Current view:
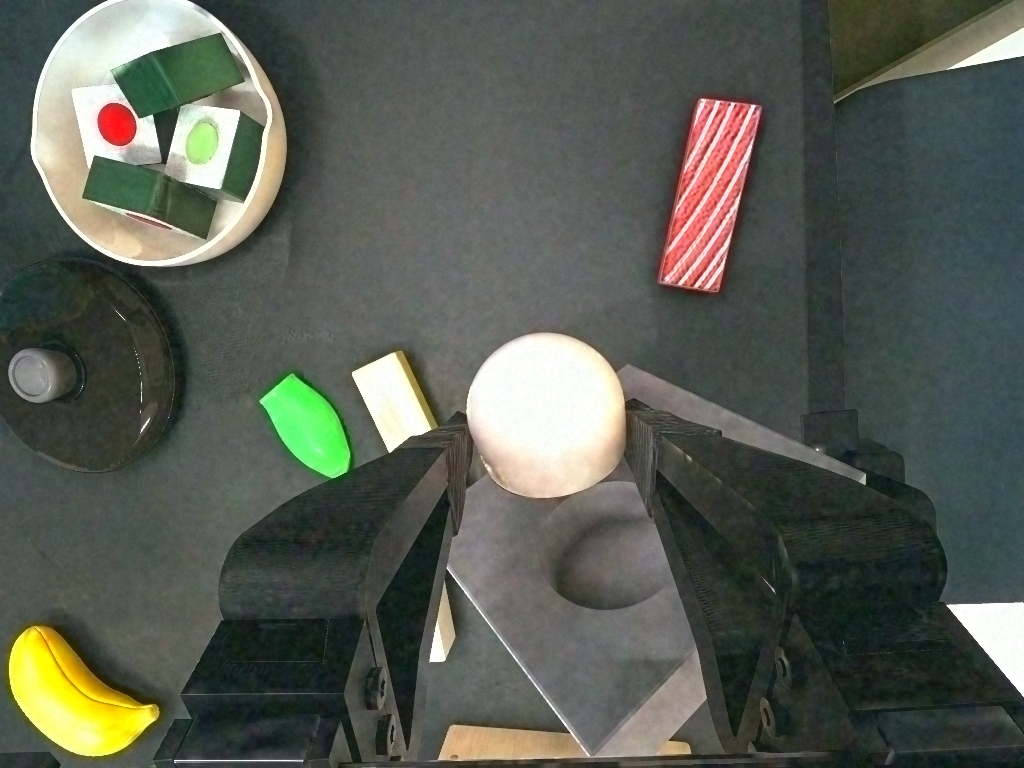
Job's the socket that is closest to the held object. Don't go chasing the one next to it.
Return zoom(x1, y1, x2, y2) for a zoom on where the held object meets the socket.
zoom(350, 270, 800, 720)
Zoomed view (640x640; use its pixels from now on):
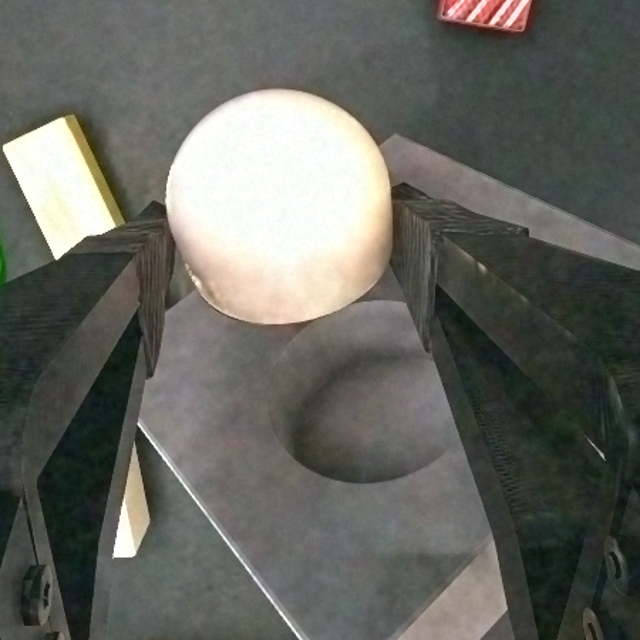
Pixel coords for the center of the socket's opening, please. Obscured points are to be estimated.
(368, 383)
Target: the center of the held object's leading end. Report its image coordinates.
(291, 254)
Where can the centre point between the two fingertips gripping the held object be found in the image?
(280, 212)
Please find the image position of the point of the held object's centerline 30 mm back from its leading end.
(258, 116)
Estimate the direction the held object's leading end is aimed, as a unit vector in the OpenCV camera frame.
[0.22, 0.81, 0.54]
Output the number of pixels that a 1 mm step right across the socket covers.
5.2
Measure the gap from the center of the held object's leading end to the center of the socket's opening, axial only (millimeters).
29.4 mm
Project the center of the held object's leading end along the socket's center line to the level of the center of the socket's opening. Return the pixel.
(332, 352)
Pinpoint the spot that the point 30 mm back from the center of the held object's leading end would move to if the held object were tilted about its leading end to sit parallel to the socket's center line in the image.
(238, 127)
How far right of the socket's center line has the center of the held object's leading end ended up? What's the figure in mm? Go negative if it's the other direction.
-4.4
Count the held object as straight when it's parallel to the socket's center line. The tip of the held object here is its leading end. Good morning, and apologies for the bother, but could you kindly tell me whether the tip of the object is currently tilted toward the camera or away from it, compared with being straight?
Toward
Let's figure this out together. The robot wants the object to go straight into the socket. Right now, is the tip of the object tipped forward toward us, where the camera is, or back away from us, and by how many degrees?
Forward toward us, 2 degrees.
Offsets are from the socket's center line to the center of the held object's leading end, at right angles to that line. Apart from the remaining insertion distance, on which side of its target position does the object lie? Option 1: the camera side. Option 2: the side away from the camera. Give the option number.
2
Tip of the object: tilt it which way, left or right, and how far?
7° to the right
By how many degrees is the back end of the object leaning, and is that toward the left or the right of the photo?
7°, toward the right.
